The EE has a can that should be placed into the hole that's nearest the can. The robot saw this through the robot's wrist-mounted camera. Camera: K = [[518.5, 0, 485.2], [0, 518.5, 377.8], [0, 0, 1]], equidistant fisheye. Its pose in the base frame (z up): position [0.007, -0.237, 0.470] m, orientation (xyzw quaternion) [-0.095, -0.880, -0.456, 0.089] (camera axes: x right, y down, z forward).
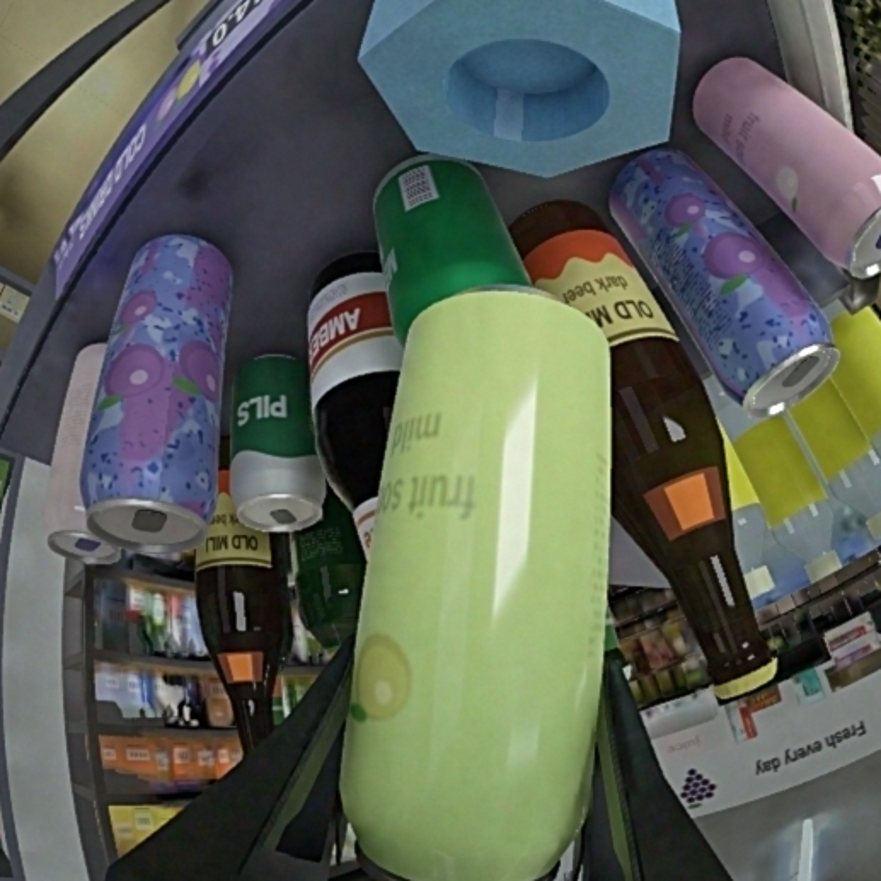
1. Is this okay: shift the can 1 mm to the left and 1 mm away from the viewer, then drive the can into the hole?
No. That move goes the wrong way. Tilt the can's back end 19.3 deg away from the viewer, pivoting on its leading end. Move the can 1 mm to the right and 1 mm away from the viewer. Then push it straight in.

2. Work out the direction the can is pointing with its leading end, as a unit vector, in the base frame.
[-0.34, -0.11, -0.93]

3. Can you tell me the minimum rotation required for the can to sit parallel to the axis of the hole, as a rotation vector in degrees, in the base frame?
[-18, 1, 7]

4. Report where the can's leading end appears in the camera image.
(509, 329)

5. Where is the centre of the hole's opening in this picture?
(526, 96)

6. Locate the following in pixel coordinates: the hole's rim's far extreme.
(523, 141)

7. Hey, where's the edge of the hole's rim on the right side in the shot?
(609, 103)

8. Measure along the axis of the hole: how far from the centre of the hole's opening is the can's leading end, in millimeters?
88 mm

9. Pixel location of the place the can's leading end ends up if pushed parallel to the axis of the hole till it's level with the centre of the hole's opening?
(523, 94)

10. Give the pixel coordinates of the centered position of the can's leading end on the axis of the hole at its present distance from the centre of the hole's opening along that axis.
(513, 330)
